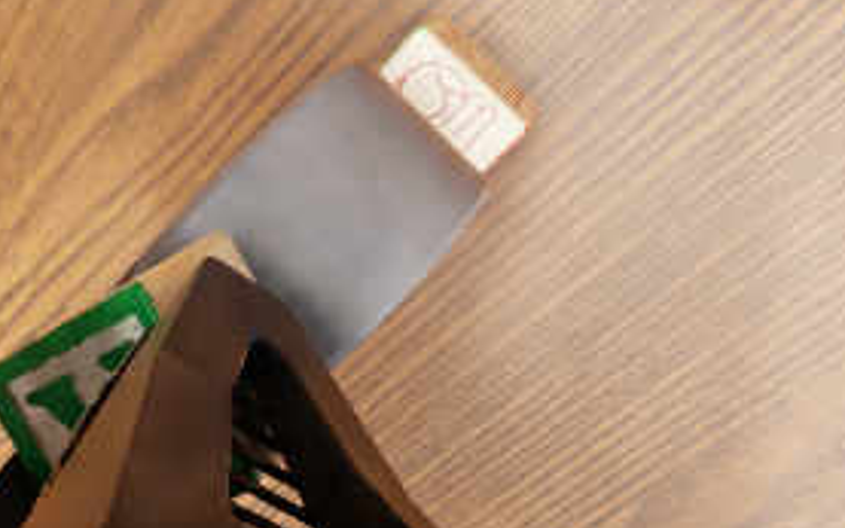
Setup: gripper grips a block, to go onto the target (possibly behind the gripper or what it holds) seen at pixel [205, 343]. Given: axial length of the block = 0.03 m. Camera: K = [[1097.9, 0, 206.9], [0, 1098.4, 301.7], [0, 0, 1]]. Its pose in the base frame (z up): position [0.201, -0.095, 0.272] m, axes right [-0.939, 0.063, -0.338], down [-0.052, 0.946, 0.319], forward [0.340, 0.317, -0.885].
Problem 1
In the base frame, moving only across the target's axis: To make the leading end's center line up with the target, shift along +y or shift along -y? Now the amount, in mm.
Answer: -y, 1 mm
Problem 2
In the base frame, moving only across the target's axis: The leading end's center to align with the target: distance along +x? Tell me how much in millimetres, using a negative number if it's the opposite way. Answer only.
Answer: 0
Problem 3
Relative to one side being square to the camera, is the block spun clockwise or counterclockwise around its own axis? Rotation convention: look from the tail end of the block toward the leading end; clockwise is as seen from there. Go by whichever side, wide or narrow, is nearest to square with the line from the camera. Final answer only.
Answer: clockwise
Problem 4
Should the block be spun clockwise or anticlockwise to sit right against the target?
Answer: anticlockwise
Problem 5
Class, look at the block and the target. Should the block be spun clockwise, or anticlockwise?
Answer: anticlockwise
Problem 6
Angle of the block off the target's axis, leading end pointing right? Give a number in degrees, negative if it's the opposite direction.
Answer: 2
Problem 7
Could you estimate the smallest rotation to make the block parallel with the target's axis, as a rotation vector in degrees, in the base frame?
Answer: [-3, -1, 0]
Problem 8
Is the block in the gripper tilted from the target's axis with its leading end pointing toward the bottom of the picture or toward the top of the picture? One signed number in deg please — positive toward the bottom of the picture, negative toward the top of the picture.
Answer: 3
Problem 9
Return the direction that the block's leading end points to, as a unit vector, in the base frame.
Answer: [-0.02, 0.05, -1.00]
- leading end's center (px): [197, 355]
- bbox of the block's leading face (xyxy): [76, 225, 328, 474]
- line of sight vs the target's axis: 29°
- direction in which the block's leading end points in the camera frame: [0.36, -0.27, 0.89]
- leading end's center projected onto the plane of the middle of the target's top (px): [206, 346]
